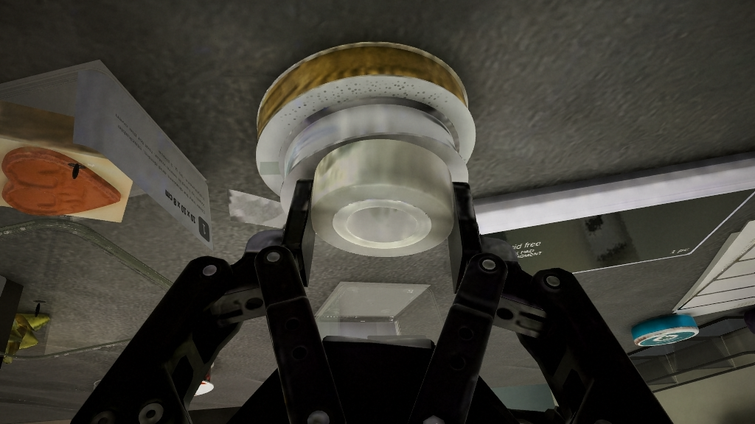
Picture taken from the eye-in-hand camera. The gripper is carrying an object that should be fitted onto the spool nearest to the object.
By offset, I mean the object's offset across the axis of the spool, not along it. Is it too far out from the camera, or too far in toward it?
Too far in toward the camera, 21.7 mm.
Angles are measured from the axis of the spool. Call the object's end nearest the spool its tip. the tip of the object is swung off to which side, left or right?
right
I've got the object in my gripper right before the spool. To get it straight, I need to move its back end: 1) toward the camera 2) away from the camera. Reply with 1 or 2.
2
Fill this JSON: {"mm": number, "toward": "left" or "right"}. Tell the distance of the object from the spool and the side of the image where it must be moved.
{"mm": 2.7, "toward": "left"}
